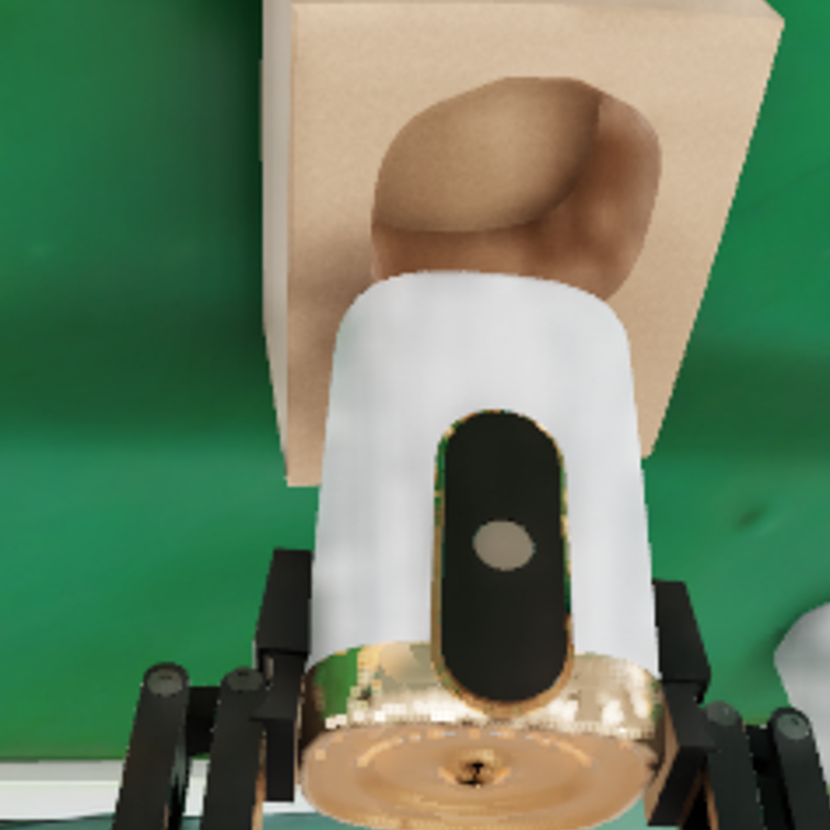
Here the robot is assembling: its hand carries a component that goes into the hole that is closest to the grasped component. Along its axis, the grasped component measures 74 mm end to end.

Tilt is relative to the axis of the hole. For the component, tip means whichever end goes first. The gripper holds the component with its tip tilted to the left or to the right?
The tip is tilted to the right.
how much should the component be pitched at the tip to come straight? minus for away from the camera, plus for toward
-2°
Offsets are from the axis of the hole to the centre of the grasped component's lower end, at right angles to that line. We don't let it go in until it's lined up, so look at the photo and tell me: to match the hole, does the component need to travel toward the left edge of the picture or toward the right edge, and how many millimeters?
Toward the right edge, 16.1 mm
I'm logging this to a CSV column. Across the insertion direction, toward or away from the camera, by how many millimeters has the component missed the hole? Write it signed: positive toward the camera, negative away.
-12.2
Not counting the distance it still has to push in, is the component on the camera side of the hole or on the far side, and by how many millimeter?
On the far side, 12.2 mm.
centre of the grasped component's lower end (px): (477,369)
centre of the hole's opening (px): (517,217)
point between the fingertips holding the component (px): (475,625)
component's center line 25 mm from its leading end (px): (477,489)
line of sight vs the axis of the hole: 38°
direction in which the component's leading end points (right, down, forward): [0.04, -0.84, 0.54]
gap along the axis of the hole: 19.7 mm
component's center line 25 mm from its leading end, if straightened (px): (513,475)
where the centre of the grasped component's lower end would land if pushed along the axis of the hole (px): (453,297)
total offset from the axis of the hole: 20.2 mm
